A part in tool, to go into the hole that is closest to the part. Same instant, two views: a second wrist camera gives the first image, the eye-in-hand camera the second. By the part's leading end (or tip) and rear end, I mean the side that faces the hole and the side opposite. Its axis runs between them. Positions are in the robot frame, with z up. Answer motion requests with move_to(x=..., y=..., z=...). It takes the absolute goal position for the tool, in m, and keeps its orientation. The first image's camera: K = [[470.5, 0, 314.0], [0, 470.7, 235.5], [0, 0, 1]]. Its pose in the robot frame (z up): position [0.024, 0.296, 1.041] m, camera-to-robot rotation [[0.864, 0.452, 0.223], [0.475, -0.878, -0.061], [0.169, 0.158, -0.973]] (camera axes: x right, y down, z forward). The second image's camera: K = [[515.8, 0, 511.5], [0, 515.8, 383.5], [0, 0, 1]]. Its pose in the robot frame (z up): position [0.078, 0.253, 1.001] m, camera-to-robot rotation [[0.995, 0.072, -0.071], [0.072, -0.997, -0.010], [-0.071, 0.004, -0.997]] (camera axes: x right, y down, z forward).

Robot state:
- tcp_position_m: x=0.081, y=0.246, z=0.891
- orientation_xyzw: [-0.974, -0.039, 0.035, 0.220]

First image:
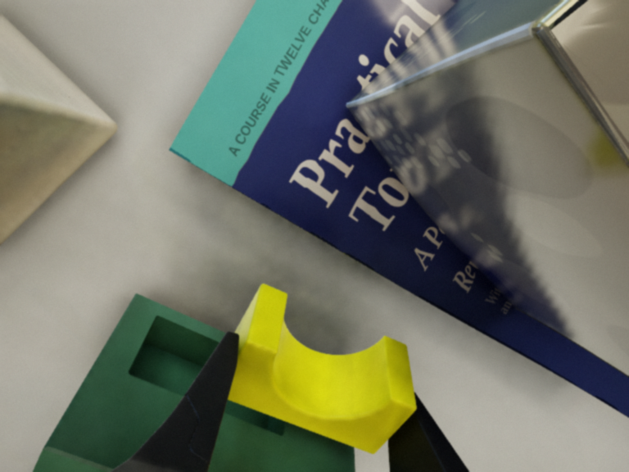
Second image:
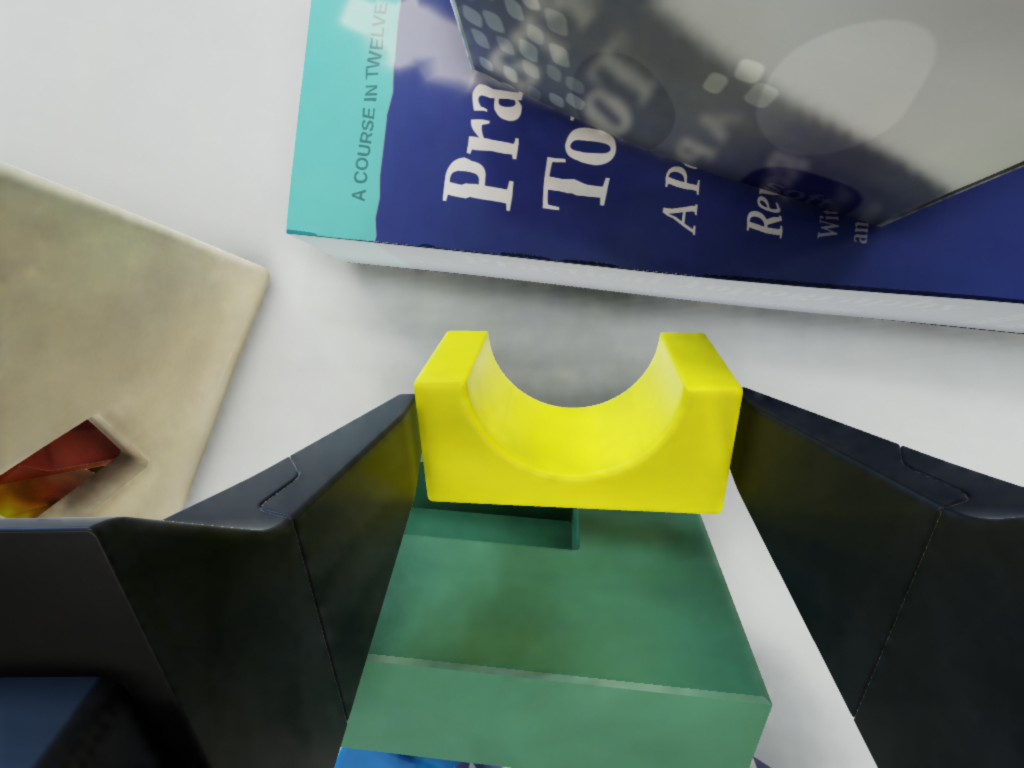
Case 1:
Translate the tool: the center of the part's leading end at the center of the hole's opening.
move_to(x=0.054, y=0.233, z=0.873)
